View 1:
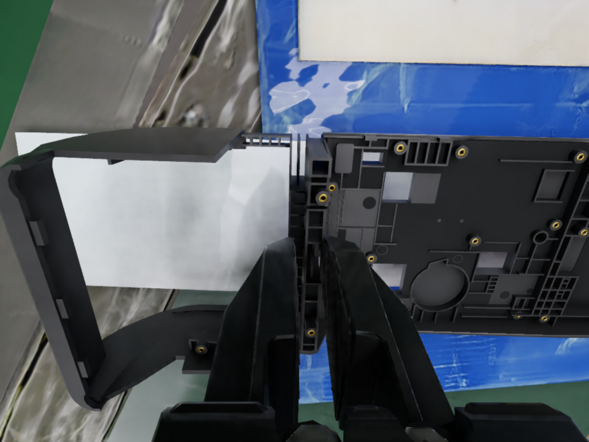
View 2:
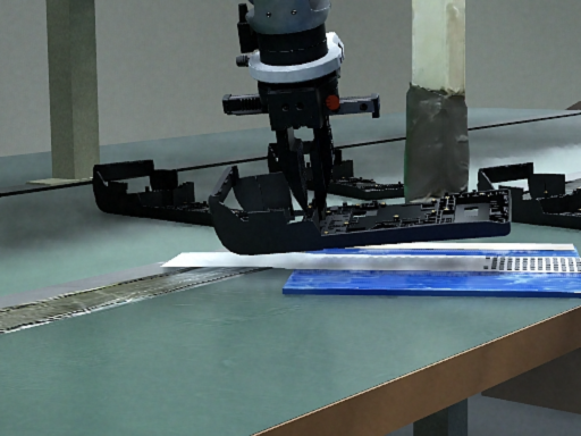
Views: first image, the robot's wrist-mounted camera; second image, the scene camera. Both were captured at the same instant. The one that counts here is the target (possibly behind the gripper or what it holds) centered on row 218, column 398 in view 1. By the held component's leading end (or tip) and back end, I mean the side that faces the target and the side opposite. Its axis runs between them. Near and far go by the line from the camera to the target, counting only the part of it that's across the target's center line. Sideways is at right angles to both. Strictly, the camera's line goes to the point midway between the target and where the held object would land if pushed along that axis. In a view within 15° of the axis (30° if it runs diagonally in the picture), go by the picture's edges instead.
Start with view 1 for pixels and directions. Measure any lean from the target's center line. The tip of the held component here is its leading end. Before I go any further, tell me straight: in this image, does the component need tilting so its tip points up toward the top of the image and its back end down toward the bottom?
No
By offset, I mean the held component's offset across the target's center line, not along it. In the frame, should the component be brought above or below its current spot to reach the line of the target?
Above
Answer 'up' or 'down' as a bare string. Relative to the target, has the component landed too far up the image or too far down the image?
down
